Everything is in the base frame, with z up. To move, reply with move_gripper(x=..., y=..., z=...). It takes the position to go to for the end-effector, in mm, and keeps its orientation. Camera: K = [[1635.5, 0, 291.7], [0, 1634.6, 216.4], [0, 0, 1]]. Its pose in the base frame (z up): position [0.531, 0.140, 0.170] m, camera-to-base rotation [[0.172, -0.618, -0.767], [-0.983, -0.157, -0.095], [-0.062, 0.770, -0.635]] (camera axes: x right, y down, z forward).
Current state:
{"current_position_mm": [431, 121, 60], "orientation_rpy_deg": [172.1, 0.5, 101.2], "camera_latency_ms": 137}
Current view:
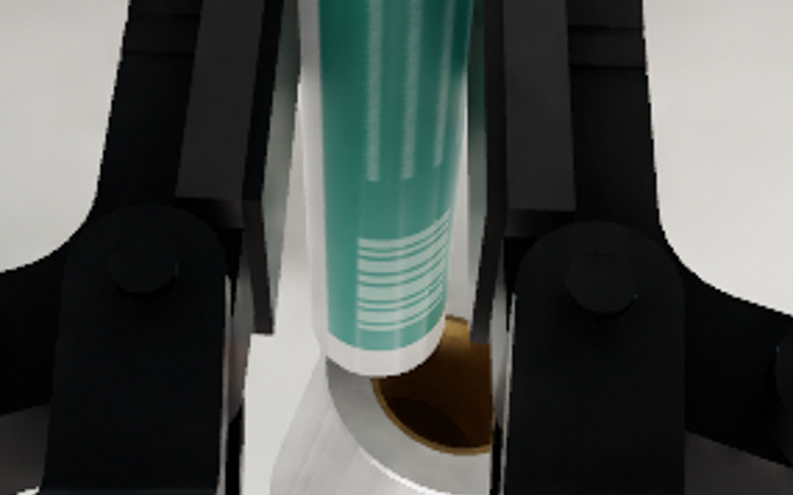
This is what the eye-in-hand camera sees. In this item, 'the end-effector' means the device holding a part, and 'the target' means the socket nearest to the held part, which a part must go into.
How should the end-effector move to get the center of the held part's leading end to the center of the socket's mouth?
move_gripper(x=423, y=110, z=63)
